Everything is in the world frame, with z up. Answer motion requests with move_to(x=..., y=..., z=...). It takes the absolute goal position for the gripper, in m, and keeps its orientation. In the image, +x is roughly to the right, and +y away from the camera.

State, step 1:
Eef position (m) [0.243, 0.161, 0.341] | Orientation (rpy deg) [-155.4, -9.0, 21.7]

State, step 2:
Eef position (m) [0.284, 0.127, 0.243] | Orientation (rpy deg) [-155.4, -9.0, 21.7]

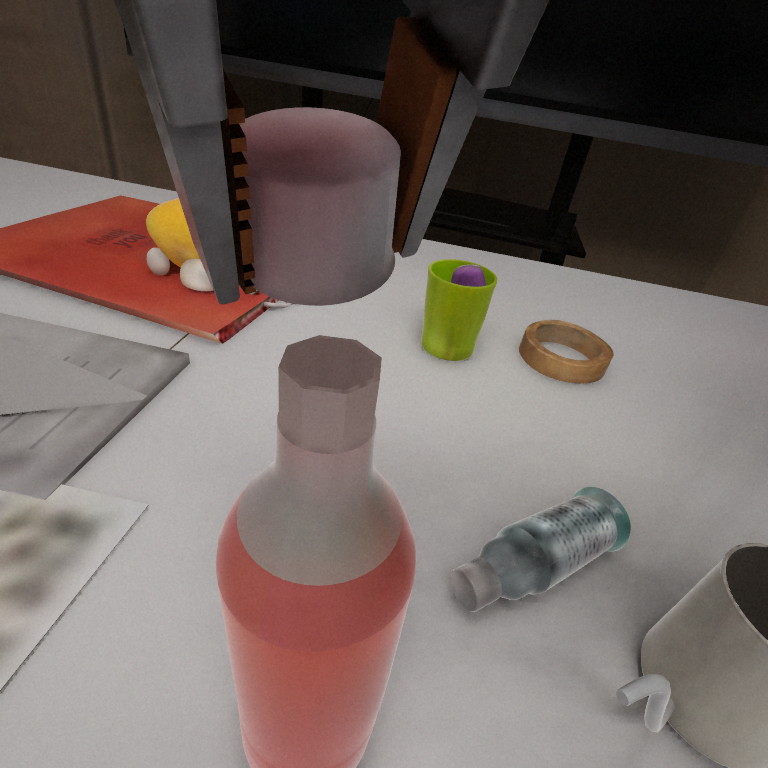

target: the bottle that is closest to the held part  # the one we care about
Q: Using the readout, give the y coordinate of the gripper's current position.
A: 0.127
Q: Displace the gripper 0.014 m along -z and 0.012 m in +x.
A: move_to(x=0.296, y=0.127, z=0.229)
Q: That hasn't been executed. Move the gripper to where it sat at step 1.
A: move_to(x=0.243, y=0.161, z=0.341)
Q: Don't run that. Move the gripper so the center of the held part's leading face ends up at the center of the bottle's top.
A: move_to(x=0.288, y=0.126, z=0.218)
